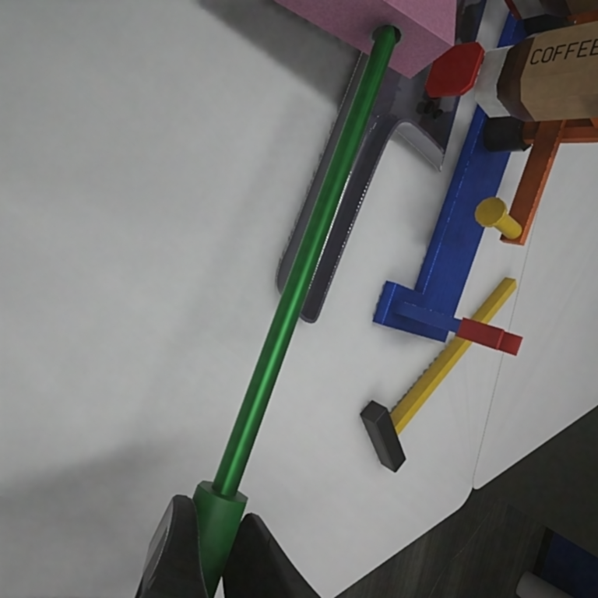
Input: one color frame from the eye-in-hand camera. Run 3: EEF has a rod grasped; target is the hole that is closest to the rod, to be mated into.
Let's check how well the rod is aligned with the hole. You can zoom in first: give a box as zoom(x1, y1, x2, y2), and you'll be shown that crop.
zoom(350, 0, 450, 100)
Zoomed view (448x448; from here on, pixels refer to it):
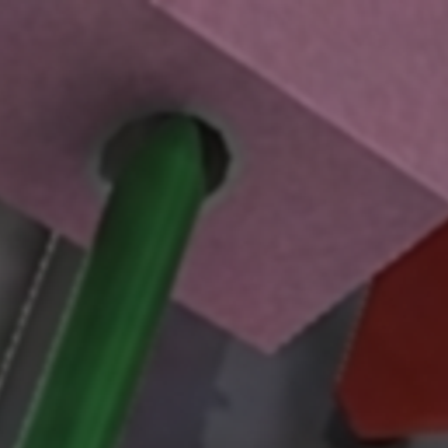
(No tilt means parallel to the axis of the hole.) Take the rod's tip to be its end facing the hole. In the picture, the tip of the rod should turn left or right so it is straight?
left
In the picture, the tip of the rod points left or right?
right
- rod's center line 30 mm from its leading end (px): [94, 371]
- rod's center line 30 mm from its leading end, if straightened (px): [159, 393]
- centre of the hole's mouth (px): [164, 164]
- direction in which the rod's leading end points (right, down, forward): [0.33, -0.92, 0.21]
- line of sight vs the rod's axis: 44.6 degrees
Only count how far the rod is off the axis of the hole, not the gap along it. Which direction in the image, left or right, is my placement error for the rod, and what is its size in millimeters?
Right, 1.5 mm
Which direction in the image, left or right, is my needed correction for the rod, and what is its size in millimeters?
Left, 1.5 mm
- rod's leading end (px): [182, 126]
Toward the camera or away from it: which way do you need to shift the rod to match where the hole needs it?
Away
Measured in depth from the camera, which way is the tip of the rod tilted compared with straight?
Away from the camera
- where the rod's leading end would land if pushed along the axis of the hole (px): [184, 98]
